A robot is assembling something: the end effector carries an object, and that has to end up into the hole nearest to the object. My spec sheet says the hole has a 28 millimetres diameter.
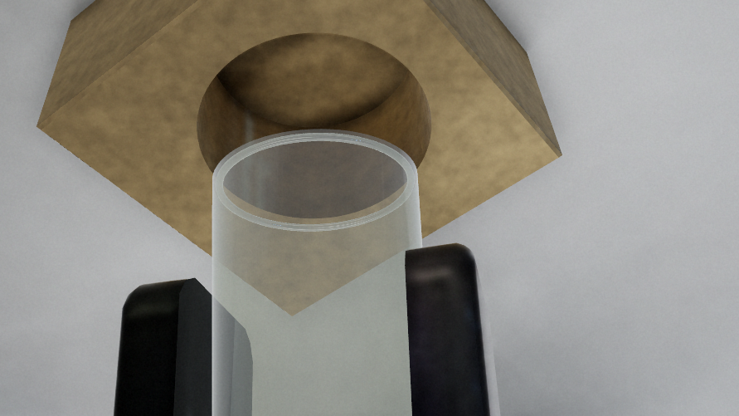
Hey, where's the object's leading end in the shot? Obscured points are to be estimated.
(315, 182)
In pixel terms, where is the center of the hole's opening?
(315, 133)
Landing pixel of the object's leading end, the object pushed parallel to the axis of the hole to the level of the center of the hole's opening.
(314, 153)
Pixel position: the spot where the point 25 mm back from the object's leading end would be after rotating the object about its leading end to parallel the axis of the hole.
(321, 350)
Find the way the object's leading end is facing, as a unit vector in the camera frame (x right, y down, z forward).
[-0.07, -0.88, 0.48]
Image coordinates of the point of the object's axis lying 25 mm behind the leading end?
(323, 391)
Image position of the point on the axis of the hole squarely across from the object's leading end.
(316, 161)
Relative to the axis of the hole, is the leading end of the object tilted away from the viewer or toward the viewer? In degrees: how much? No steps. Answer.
Toward, 21°
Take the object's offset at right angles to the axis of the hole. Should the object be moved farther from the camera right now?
No
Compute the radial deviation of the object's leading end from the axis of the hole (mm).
3 mm
